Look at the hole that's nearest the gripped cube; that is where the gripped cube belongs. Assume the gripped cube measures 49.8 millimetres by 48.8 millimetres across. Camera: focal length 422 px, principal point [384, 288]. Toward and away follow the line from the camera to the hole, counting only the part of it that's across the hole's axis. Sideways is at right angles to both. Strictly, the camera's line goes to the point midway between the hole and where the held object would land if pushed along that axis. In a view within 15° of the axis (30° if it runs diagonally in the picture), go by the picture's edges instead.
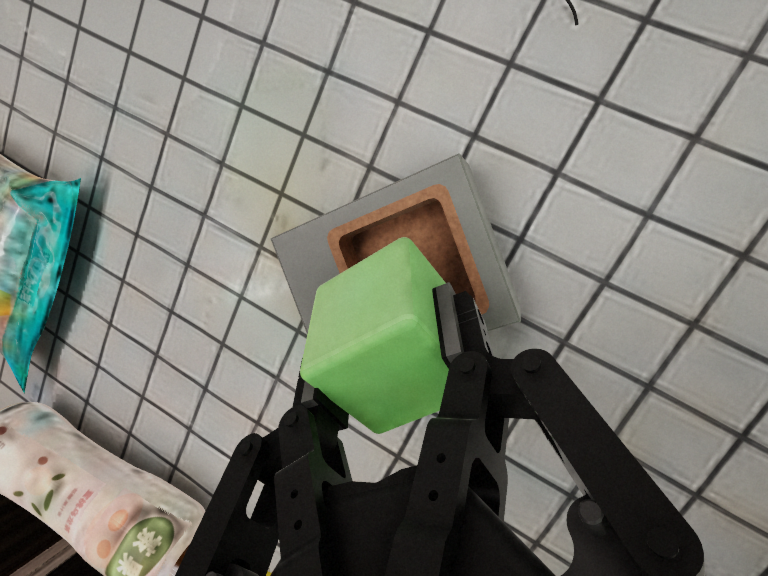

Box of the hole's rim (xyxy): [336, 195, 478, 338]
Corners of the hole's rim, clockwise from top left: [336, 238], [437, 195], [478, 304], [374, 338]
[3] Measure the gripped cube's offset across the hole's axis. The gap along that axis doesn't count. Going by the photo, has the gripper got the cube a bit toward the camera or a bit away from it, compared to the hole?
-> A bit away from the camera, 5.9 mm.
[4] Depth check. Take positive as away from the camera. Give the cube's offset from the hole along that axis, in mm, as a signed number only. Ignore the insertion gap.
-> +5.9
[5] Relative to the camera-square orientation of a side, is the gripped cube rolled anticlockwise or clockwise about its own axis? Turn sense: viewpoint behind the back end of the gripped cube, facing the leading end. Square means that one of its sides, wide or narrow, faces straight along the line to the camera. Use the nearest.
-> Anticlockwise
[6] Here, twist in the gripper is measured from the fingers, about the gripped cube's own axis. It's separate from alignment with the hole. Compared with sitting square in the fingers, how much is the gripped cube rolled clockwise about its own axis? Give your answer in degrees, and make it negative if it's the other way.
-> -9
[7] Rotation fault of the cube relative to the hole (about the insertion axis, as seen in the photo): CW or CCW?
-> CCW
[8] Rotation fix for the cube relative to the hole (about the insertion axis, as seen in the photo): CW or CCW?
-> CW
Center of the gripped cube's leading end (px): [390, 295]
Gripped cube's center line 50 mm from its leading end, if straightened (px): [349, 319]
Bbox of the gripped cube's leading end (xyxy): [316, 232, 463, 345]
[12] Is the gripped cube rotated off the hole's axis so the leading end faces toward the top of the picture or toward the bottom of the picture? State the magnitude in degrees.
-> Up, 35 degrees
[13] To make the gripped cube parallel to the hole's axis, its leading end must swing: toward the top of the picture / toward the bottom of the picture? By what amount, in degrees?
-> Down, 35 degrees
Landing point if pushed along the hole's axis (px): [401, 289]
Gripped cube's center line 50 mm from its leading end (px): [391, 385]
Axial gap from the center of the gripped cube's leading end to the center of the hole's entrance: 17.8 mm
